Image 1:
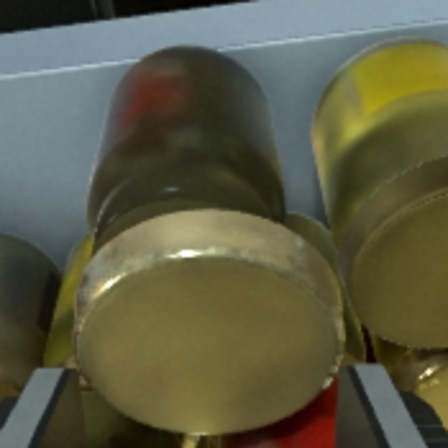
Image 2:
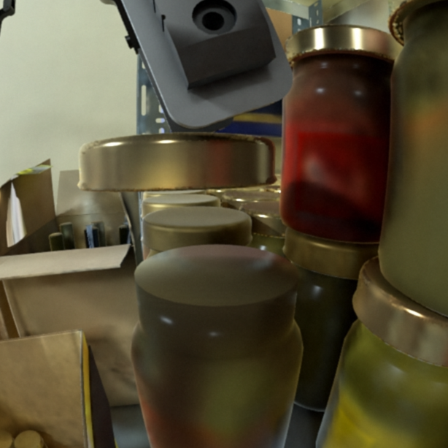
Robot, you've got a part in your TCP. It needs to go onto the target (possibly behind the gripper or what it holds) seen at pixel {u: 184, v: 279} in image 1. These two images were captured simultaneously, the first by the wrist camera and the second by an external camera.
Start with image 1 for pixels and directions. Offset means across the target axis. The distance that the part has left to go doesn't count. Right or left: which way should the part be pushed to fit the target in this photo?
It should be pushed to the left.
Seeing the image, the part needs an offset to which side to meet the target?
The left
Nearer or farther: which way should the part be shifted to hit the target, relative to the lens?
Farther
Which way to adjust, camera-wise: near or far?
Far.
